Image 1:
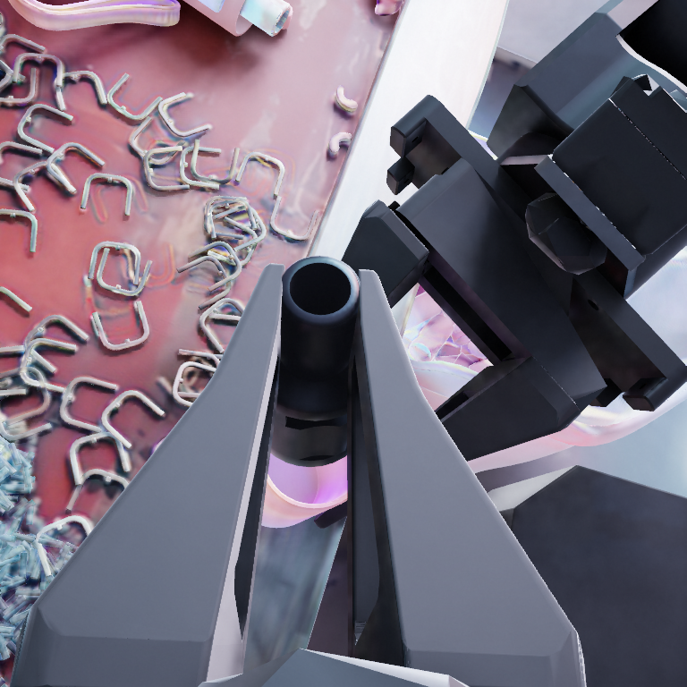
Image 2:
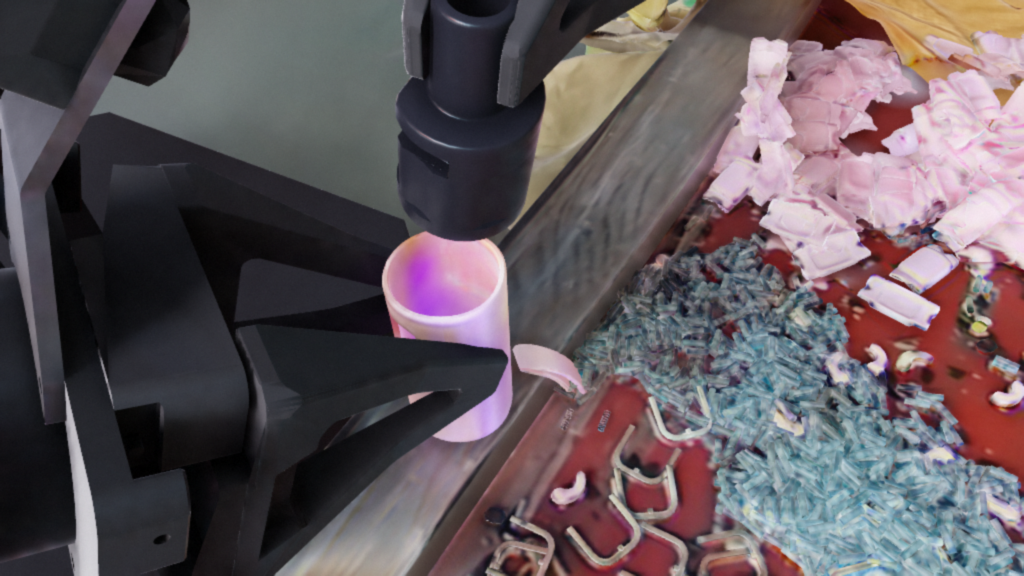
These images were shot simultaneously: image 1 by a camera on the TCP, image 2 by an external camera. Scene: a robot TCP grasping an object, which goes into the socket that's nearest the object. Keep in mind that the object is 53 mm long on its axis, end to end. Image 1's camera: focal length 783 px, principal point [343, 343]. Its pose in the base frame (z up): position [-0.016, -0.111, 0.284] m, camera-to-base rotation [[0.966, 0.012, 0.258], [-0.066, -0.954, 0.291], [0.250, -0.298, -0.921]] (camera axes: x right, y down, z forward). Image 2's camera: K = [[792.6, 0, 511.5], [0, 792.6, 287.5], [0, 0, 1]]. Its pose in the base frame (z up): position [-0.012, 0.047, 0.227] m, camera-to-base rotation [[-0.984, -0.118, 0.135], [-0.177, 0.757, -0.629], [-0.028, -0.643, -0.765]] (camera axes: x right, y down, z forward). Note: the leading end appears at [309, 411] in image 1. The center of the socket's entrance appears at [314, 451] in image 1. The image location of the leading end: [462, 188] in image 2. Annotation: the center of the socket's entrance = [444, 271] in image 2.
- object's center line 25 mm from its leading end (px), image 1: [314, 362]
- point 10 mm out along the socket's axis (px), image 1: [322, 444]
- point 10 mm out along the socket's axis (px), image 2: [440, 244]
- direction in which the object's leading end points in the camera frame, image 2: [-0.10, 0.46, 0.88]
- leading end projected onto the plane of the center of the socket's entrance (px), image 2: [472, 287]
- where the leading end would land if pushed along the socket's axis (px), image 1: [284, 437]
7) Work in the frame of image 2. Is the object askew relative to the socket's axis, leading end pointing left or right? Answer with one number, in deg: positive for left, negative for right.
6
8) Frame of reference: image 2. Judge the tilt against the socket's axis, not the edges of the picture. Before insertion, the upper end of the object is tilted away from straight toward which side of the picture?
Right
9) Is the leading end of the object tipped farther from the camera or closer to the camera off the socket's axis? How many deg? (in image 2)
13° farther
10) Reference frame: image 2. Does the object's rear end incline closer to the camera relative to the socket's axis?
yes
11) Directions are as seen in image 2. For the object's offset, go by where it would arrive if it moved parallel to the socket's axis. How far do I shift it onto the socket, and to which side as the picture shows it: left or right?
6 mm to the left
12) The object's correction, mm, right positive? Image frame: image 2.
-6 mm
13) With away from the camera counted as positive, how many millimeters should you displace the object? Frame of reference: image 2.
6 mm
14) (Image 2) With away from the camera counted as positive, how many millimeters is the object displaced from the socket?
-6 mm
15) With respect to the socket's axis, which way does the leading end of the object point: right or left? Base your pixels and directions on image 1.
right
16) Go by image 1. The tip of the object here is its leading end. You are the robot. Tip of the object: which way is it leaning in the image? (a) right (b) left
a
